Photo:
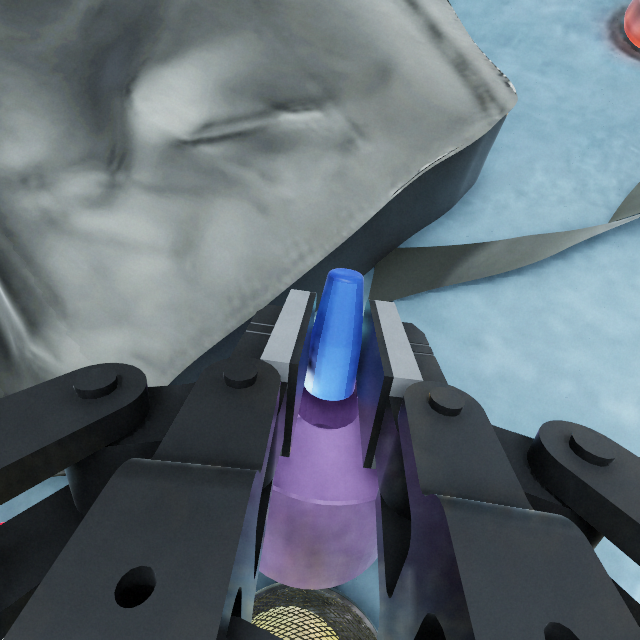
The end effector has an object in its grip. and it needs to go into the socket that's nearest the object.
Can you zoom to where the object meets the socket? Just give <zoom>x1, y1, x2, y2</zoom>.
<zoom>220, 220, 470, 470</zoom>
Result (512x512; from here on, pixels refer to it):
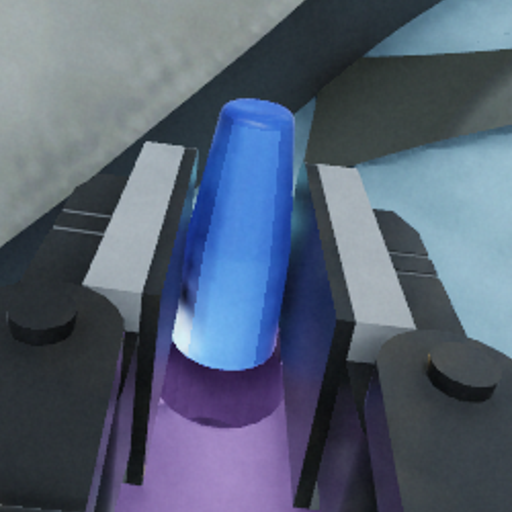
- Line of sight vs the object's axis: 55°
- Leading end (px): (223, 339)
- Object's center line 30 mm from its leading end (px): (255, 135)

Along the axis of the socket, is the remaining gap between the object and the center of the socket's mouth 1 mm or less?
No

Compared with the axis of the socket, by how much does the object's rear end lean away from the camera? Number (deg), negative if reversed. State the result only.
+8

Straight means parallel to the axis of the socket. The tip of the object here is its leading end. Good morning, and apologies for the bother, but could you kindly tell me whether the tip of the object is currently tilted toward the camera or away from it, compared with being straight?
Toward
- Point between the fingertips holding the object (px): (239, 246)
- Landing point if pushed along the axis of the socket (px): (219, 359)

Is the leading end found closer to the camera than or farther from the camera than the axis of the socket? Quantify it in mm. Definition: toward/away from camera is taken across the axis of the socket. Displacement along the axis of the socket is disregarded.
Farther, 2.6 mm

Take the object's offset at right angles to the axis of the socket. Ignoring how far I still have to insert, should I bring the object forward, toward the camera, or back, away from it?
I should bring it forward.
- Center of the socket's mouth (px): (218, 373)
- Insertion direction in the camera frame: [-0.12, 0.83, 0.54]
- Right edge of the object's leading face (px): (275, 348)
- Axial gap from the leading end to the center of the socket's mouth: 4.0 mm
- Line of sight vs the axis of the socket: 44°
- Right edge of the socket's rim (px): (286, 386)
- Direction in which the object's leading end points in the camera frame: [-0.12, 0.90, 0.41]
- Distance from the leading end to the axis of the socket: 2.6 mm
